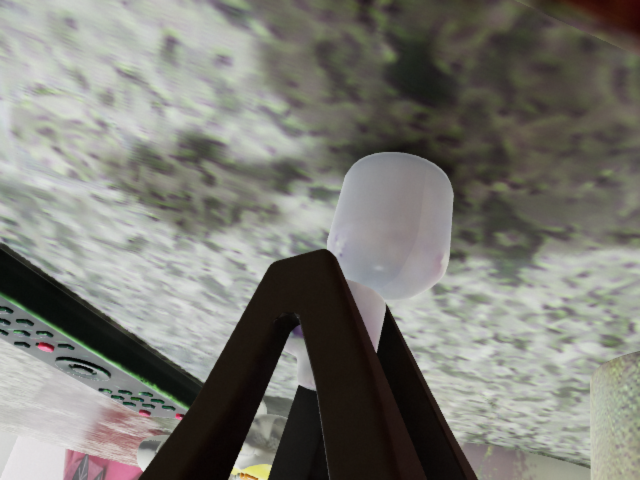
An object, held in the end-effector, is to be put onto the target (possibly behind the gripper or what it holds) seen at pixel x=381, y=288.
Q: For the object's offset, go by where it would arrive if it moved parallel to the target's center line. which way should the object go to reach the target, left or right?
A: right

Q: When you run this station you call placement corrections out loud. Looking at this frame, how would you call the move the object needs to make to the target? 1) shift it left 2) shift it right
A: 2

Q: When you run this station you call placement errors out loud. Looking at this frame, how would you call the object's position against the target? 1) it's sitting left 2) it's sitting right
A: 1

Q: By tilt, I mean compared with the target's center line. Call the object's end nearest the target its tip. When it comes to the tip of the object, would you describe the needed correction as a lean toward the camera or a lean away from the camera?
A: Away

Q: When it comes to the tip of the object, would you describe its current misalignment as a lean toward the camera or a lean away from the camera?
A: Toward

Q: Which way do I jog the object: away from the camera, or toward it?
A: away

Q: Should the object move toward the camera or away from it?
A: away

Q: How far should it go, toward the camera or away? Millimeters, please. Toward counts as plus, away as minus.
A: -9 mm
